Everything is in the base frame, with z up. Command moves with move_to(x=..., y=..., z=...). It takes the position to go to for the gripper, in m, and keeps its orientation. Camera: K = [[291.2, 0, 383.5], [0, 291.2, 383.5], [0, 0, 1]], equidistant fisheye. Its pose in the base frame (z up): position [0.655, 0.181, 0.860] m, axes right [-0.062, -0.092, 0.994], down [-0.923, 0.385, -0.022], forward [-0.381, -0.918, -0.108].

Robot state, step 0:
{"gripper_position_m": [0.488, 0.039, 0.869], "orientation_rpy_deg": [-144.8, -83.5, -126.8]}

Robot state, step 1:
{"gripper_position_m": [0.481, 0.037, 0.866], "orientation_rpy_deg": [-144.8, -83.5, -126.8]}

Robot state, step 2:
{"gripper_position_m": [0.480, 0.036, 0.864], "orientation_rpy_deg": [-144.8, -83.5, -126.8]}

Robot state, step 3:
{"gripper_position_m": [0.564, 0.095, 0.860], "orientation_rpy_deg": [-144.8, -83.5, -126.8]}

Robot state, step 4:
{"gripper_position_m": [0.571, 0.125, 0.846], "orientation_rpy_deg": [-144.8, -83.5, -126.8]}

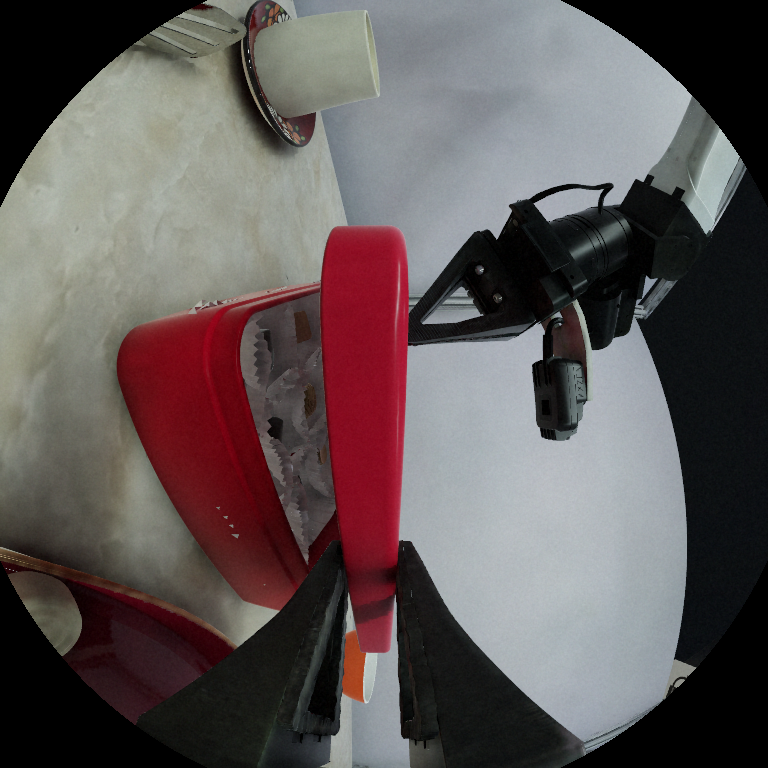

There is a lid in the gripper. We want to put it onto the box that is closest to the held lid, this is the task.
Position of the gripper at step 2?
[0.480, 0.036, 0.864]
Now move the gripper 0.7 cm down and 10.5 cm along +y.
move_to(x=0.571, y=0.230, z=0.839)
